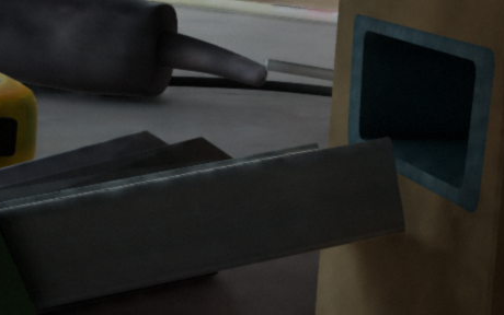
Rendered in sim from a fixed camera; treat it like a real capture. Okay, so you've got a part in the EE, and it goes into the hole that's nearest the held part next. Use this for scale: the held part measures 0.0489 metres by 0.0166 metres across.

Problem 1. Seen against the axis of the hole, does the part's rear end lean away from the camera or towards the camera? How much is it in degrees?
Away, 2 degrees
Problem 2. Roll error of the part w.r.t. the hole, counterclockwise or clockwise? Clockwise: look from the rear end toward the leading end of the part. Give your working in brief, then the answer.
Across its leading end, its midline runs from (348, 140) to (364, 228)
Matched to the hole, that would run from (351, 140) to (361, 226)
So it's rolled about 12° counterclockwise
Answer: Counterclockwise
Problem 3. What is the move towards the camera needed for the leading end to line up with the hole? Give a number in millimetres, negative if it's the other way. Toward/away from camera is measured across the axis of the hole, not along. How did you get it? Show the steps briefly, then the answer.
Leading end at (356, 184), hole at (410, 103)
Gap along the axis ≈ 5.2 mm
Pushed straight in, it lands at (382, 184)
Its miss has a component of 25.8 px away from the camera
Scale that way ≈ 1.99 px/mm
Offset = 25.8 / 1.99 = 13.0 mm
Answer: 13.0
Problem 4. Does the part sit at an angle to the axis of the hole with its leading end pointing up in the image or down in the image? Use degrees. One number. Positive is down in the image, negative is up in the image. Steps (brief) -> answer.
Leading end at (356, 184)
50 mm back along its center line: (90, 237)
If it were straight, that would be at (87, 180)
The difference has a component of 57.2 px down in the image
At about 5.72 px/mm, that's 57.2 / 5.72 = 10.0 mm
Its rear end leans asin(10.0 / 50) = 12° that way, so its leading end points up in the image
Answer: -12
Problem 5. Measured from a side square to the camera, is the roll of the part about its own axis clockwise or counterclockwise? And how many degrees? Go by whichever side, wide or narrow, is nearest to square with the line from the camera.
Clockwise, 4 degrees
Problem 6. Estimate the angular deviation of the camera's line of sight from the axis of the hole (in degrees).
68 degrees
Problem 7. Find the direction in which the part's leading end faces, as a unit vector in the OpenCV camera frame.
[0.95, -0.16, 0.28]
